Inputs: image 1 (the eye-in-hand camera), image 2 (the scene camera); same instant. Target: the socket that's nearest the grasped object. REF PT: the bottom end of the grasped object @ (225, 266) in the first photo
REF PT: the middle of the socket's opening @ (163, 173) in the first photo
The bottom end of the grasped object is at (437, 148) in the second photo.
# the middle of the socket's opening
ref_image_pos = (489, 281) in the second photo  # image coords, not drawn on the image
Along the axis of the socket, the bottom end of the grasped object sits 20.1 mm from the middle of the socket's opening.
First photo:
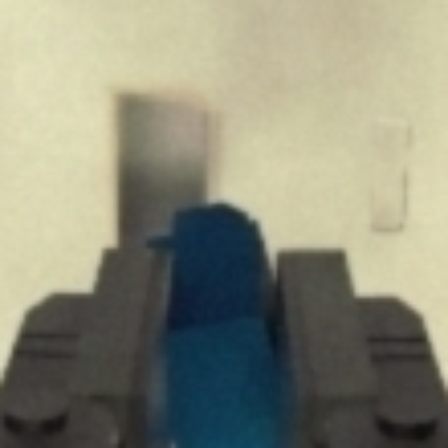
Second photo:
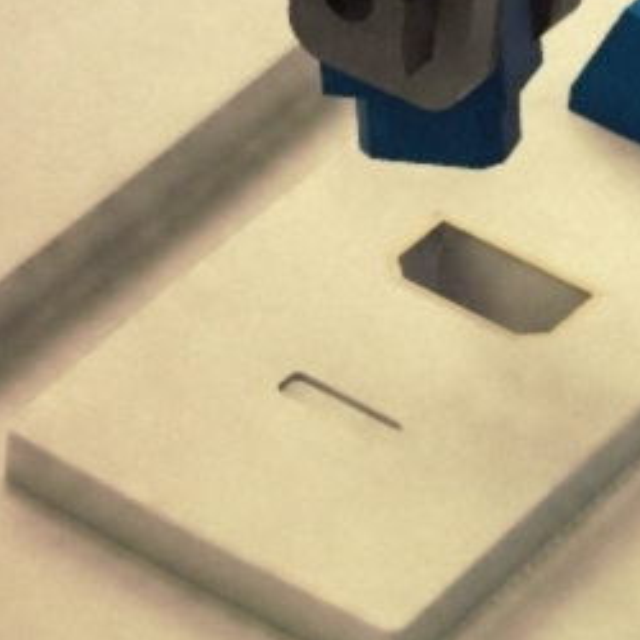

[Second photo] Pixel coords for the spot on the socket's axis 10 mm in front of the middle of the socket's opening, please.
(498, 210)

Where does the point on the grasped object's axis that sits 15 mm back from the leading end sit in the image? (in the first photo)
(225, 346)

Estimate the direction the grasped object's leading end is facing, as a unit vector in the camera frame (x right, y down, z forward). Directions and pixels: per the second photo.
[0.05, 0.86, 0.51]

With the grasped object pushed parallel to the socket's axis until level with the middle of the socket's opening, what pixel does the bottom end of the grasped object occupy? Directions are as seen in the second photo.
(420, 291)

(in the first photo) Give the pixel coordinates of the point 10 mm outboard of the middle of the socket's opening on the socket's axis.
(165, 197)

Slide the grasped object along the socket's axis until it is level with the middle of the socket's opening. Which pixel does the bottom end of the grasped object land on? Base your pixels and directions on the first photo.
(215, 210)

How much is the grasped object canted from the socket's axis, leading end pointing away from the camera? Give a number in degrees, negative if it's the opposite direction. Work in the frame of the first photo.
-13

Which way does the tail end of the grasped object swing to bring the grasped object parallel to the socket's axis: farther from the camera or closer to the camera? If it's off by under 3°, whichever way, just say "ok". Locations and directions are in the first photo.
Closer

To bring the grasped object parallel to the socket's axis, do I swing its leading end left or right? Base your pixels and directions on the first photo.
Left

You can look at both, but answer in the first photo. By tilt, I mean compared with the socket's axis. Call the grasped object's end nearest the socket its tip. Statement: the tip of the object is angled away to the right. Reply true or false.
true

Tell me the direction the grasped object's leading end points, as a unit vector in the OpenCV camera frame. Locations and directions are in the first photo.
[0.01, -0.45, 0.89]

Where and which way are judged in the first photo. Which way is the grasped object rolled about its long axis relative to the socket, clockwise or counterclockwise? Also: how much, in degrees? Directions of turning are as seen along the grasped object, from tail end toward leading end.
14° counterclockwise

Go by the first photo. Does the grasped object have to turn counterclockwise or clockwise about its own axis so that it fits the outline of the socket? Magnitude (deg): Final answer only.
14° clockwise

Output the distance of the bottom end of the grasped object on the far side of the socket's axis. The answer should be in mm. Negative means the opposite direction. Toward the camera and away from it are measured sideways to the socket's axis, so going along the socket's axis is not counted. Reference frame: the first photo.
5.7

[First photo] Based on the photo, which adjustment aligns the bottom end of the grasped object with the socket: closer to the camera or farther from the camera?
Closer
